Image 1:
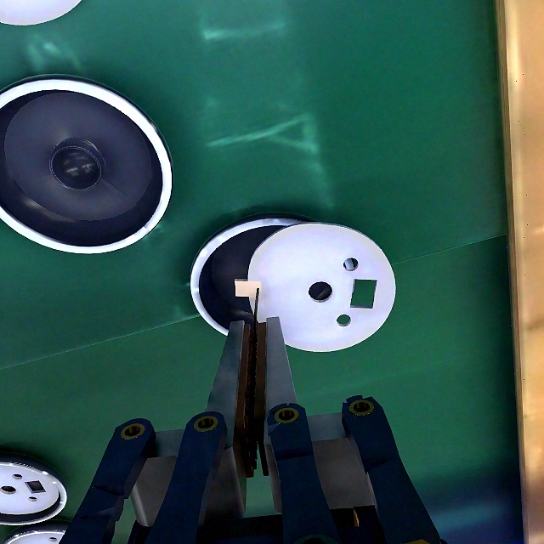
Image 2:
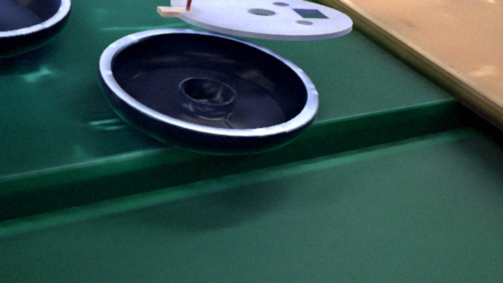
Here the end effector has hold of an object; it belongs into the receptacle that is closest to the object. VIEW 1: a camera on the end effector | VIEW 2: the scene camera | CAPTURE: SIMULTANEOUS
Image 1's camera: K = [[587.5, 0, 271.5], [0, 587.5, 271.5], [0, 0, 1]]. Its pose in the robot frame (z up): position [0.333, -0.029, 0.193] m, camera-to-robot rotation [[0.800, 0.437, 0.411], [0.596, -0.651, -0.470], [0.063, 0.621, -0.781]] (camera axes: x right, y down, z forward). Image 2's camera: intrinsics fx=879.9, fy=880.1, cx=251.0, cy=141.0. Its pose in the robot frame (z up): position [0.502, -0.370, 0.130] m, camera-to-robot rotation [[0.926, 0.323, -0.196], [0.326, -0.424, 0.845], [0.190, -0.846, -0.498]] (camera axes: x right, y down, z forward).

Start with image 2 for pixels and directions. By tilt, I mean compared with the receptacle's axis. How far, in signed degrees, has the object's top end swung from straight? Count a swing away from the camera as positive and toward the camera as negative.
+9°
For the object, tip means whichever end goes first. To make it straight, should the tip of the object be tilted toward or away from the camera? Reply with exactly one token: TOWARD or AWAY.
AWAY
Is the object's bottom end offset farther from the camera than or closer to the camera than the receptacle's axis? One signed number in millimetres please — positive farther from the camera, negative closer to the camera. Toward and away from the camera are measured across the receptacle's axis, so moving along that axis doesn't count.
14.7
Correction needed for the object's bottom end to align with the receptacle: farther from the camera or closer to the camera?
closer
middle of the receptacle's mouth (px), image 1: (273, 286)
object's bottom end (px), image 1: (314, 290)
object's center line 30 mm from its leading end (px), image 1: (322, 336)
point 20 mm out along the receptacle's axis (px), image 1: (277, 320)
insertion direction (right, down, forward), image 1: [-0.06, -0.62, 0.78]
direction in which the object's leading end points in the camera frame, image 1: [-0.02, -0.47, 0.88]
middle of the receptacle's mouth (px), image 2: (210, 77)
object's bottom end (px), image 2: (254, 17)
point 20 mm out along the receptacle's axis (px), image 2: (222, 15)
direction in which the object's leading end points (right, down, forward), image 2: [-0.09, 0.93, 0.36]
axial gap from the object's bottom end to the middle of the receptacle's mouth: 15.7 mm
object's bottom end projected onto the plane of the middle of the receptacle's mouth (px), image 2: (245, 62)
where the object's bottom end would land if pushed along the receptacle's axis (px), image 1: (309, 264)
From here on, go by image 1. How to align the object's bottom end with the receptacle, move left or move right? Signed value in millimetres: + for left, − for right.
15.4
